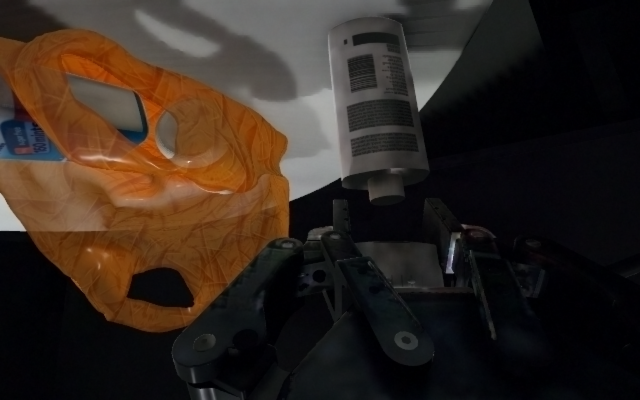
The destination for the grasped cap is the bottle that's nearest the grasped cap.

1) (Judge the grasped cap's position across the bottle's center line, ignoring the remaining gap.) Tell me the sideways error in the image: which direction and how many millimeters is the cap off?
Left, 2.6 mm

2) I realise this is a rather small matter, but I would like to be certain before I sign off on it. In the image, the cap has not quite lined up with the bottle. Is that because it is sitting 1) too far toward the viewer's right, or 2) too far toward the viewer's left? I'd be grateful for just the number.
2

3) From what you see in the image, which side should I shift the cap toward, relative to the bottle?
The right

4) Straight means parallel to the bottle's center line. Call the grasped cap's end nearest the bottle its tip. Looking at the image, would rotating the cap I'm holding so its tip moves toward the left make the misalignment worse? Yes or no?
No

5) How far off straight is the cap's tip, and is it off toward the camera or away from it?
9°, away from the camera

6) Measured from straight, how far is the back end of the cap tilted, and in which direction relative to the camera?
9°, toward the camera

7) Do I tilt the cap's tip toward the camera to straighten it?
Yes.
